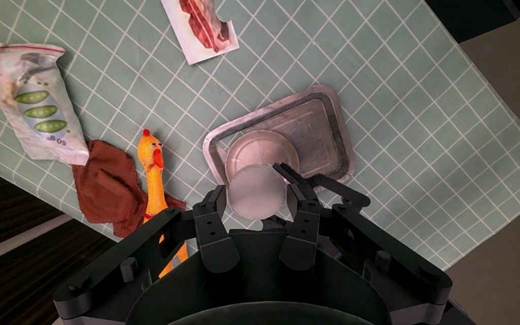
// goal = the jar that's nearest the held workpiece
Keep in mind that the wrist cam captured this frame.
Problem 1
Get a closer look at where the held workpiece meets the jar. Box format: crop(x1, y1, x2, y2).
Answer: crop(200, 130, 310, 240)
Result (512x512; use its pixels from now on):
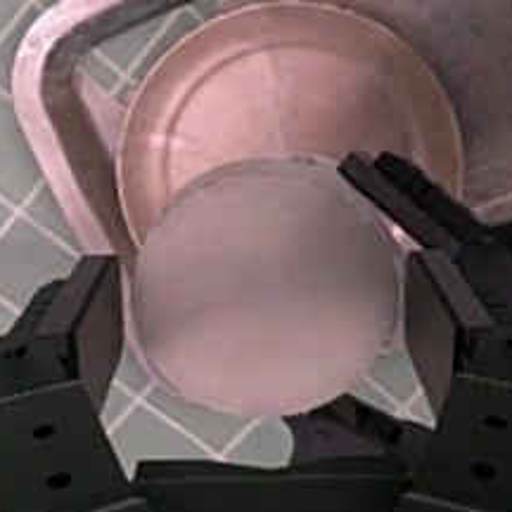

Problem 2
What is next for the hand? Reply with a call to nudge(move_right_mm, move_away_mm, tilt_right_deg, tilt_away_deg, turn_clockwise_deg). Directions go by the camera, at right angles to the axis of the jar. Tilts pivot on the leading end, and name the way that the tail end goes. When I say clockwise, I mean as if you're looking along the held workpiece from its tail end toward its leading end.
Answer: nudge(7.0, 9.8, -1, 0, 0)

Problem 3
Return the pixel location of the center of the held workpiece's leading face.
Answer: (272, 282)

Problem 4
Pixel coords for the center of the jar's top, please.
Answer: (304, 292)

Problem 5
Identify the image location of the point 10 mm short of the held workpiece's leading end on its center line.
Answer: (273, 302)

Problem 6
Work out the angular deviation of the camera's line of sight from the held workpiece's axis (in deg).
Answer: 24

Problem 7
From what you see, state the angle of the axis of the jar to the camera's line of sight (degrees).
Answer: 25

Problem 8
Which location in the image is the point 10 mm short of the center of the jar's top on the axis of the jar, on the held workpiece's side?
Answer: (306, 311)

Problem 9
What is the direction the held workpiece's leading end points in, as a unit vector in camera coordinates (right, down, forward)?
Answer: [-0.03, -0.24, 0.97]

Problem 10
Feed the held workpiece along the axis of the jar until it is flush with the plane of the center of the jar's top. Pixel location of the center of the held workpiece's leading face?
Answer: (272, 255)

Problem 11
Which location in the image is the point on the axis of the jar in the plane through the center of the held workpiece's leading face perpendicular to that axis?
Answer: (307, 322)

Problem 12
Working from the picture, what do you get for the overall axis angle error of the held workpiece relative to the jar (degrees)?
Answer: 1
